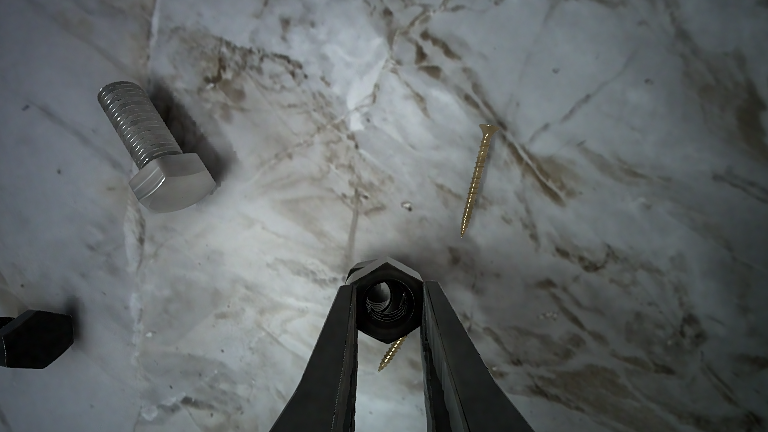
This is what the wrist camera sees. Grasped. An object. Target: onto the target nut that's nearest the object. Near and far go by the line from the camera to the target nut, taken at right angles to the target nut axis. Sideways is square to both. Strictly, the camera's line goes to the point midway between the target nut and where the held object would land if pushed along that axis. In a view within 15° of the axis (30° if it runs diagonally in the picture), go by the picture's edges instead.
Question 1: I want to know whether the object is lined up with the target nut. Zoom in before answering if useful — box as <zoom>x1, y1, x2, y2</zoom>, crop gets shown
<zoom>310, 180, 490, 360</zoom>
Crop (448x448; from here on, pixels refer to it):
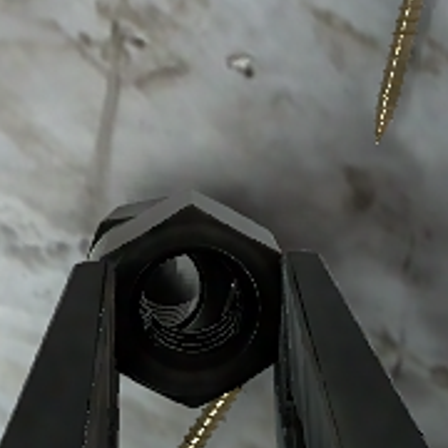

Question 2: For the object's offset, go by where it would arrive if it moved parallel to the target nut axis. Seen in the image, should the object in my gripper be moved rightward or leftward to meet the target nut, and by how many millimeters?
Leftward, 4 mm

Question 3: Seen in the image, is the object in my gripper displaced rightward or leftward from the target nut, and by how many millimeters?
Rightward, 4 mm

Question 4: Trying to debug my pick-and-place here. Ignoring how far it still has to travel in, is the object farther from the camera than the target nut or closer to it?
Closer

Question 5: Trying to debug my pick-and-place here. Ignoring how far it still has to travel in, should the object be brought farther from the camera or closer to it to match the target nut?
Farther

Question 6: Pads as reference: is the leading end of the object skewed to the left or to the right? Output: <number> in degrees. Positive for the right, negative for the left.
0.1

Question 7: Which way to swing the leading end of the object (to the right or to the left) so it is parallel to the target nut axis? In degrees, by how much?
9.1° right

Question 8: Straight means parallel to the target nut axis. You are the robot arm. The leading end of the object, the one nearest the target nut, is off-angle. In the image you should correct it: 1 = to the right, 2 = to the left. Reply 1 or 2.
1

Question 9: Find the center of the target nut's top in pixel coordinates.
(152, 288)

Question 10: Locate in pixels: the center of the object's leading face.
(189, 278)

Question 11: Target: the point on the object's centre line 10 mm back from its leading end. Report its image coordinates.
(191, 305)

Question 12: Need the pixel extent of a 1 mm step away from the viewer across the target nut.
6.9

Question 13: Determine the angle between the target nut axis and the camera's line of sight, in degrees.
20.7

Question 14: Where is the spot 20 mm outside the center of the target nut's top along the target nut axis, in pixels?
(119, 341)

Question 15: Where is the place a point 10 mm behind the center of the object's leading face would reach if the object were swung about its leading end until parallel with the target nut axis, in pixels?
(176, 304)
